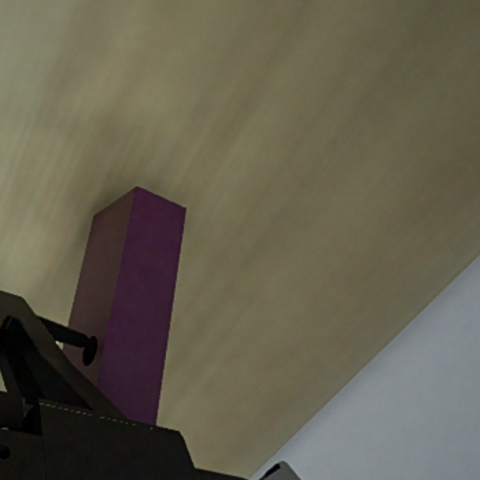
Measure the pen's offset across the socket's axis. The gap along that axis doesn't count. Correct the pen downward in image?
Yes
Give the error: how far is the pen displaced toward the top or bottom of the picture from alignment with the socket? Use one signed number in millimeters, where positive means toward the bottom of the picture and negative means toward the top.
-2.8 mm
